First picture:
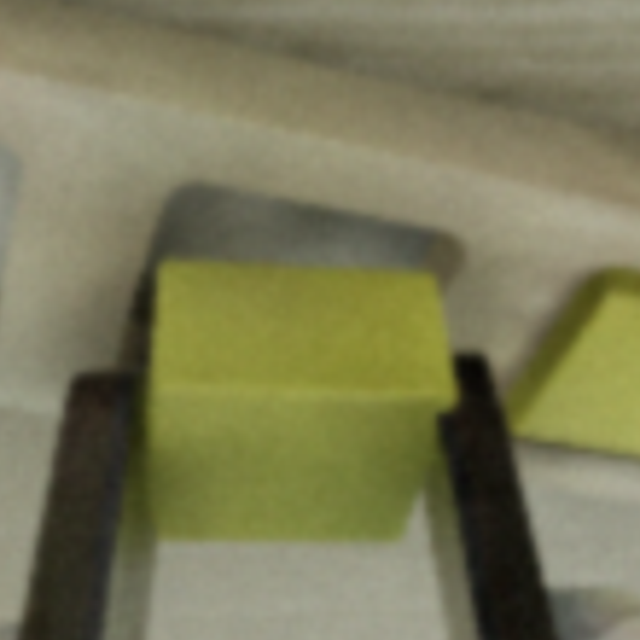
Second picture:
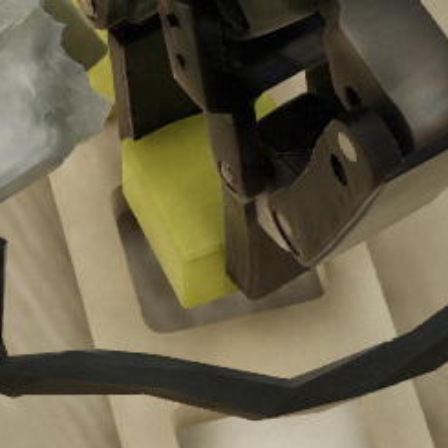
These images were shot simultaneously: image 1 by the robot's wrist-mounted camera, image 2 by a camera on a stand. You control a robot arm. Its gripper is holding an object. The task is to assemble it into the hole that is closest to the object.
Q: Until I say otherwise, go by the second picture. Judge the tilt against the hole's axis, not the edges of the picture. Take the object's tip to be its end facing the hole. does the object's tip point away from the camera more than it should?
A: no

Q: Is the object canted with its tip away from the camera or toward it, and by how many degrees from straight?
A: Tip toward the camera, 3°

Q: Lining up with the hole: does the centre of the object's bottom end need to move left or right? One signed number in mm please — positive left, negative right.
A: 2

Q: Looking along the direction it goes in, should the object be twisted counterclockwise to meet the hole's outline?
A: No.

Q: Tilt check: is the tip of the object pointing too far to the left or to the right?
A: left

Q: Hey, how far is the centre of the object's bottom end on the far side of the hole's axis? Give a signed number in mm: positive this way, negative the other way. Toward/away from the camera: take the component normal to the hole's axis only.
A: 1

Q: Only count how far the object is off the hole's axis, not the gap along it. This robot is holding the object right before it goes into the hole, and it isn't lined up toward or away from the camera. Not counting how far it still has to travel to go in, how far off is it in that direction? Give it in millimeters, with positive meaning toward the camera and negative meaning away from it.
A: -1 mm
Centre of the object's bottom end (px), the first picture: [284, 344]
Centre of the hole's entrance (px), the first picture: [283, 312]
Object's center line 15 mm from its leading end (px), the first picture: [288, 462]
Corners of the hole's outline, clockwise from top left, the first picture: [171, 175], [477, 238], [373, 422], [108, 380]
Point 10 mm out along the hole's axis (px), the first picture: [284, 382]
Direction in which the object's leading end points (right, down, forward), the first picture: [-0.06, -0.63, 0.78]
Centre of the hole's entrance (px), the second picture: [218, 240]
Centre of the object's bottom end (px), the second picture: [226, 226]
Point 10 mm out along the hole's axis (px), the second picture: [216, 210]
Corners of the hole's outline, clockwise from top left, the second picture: [105, 186], [286, 146], [334, 295], [148, 337]
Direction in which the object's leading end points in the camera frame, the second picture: [0.00, 0.57, 0.82]
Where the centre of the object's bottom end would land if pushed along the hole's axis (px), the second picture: [226, 235]
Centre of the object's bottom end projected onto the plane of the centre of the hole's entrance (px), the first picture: [284, 323]
